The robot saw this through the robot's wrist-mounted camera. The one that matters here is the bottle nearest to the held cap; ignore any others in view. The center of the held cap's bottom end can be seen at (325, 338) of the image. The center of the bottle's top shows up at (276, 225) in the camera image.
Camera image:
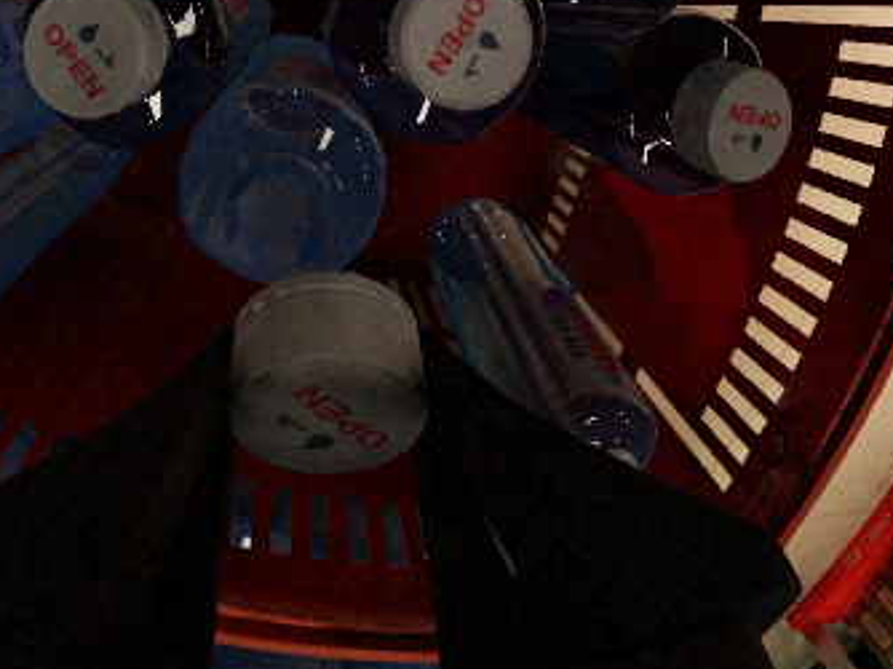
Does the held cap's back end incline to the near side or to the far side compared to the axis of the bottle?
Far side
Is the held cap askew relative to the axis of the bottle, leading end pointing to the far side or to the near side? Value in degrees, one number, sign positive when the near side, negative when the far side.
15
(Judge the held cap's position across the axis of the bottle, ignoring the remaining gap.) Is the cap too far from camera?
Yes
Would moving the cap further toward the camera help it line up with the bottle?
Yes
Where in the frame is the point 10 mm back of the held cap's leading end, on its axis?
(327, 381)
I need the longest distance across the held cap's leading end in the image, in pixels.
182
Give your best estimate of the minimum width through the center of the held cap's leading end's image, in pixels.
124
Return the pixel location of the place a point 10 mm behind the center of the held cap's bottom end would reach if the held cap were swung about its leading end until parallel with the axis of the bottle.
(327, 369)
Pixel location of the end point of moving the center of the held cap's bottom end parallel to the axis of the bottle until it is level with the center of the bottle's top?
(321, 244)
